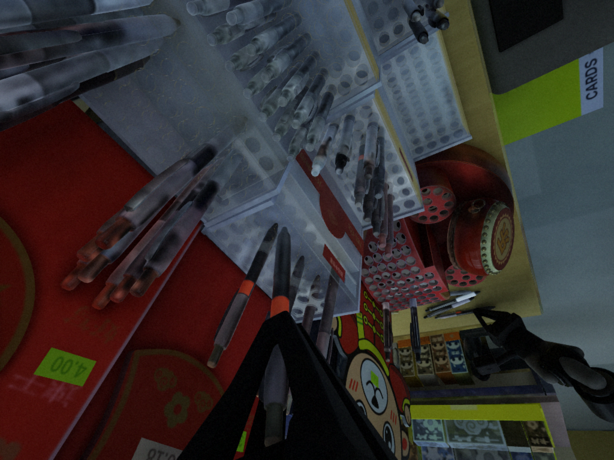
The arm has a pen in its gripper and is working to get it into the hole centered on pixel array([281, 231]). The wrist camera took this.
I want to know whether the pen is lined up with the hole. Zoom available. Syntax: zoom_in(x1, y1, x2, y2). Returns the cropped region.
zoom_in(240, 190, 340, 290)
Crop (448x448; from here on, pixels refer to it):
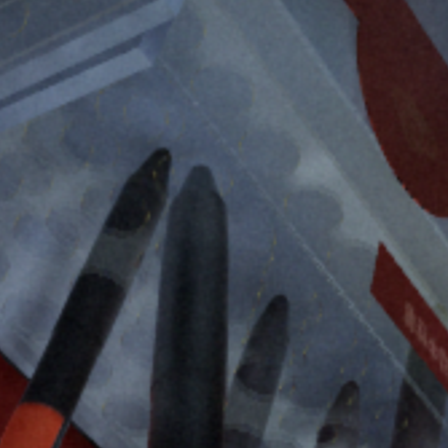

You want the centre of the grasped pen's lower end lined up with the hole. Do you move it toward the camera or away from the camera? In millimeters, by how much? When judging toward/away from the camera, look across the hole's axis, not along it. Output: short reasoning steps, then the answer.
Leading end at (200, 170), hole at (187, 184)
Gap along the axis ≈ 2.1 mm
Pushed straight in, it lands at (203, 162)
Its miss has a component of 25.9 px toward the camera
Scale that way ≈ 4.07 px/mm
Offset = 25.9 / 4.07 = 6.4 mm
=> Away, 6.4 mm

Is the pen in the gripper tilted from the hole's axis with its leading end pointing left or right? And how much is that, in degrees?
Left, 9°

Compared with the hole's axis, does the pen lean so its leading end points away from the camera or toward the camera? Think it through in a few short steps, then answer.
Leading end at (200, 170)
50 mm back along its center line: (190, 359)
If it were straight, that would be at (123, 390)
The difference has a component of 41.5 px toward the camera
At about 4.29 px/mm, that's 41.5 / 4.29 = 9.7 mm
Its rear end leans asin(9.7 / 50) = 11° that way, so its leading end points away from the camera
=> Away
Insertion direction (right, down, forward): [0.17, -0.65, 0.74]
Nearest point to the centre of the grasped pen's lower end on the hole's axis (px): (184, 192)
